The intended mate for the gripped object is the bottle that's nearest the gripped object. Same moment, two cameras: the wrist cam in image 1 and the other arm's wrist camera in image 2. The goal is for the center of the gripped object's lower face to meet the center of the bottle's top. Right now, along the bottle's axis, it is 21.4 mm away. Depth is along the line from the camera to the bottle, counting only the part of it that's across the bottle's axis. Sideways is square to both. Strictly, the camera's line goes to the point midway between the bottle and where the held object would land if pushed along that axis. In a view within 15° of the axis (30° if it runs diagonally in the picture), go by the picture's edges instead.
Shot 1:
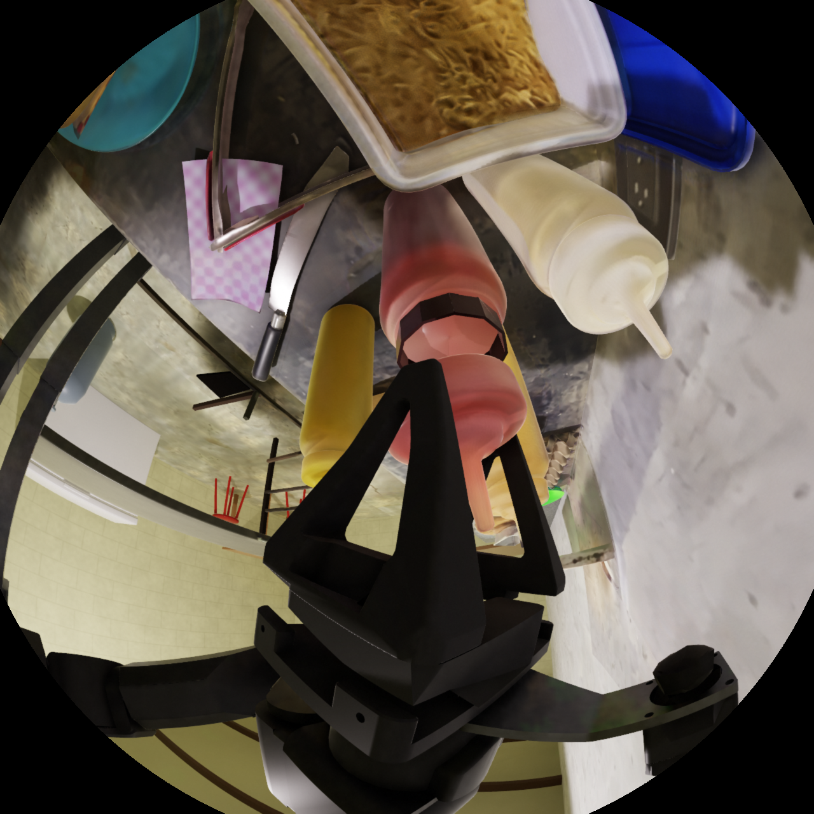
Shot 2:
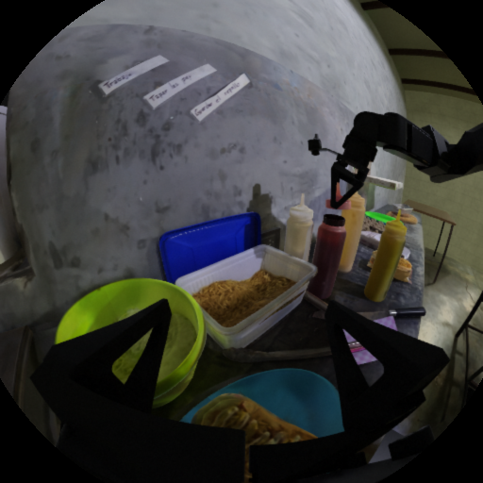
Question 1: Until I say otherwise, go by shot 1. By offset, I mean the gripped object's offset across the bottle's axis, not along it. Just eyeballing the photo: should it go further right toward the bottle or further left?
It should go further right.

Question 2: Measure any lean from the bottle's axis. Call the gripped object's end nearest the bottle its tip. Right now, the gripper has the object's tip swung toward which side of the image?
Left

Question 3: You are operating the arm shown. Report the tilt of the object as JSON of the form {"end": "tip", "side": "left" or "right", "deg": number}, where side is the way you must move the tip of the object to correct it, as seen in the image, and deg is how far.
{"end": "tip", "side": "right", "deg": 7}
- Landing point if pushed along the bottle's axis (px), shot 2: x=336, y=217
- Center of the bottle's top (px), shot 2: x=334, y=217
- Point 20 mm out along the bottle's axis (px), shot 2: x=335, y=208
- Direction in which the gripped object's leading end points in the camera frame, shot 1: [-0.15, -0.78, 0.60]
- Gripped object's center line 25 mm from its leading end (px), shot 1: x=464, y=454
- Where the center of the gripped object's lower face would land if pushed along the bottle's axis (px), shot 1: x=442, y=362
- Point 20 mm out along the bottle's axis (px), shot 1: x=461, y=393
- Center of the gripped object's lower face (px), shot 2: x=338, y=207
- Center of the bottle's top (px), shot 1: x=454, y=357

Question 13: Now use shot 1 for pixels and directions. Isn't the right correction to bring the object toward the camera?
Yes

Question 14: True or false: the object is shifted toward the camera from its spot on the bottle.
False
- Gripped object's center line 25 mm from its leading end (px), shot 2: x=338, y=196
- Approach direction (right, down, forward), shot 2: [0.00, 0.92, 0.40]
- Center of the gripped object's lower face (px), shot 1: x=448, y=401

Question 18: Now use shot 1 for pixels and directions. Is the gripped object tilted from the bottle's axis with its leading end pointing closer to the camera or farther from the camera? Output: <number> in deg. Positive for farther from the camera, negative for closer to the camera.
+1

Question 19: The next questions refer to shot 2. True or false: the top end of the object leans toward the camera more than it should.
False

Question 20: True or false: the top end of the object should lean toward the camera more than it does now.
True
